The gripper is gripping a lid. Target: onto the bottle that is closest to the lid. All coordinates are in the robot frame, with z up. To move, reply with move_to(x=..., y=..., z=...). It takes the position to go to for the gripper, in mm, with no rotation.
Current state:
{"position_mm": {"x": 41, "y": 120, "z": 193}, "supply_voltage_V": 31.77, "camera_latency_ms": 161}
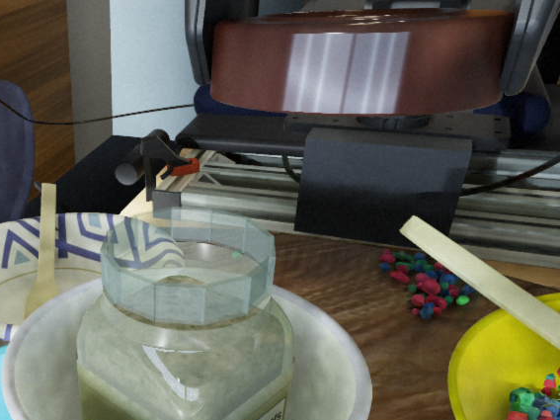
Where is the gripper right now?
{"x": 41, "y": 120, "z": 193}

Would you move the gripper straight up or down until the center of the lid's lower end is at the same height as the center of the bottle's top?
move_to(x=41, y=120, z=157)

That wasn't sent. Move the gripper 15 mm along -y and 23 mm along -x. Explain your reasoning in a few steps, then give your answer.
Now at {"x": 41, "y": 120, "z": 193}
Move by {"x": -23, "y": -15, "z": 0}
x: 41 - 23 = 18
y: 120 - 15 = 105
z: 193 + 0 = 193
So: move_to(x=18, y=105, z=193)
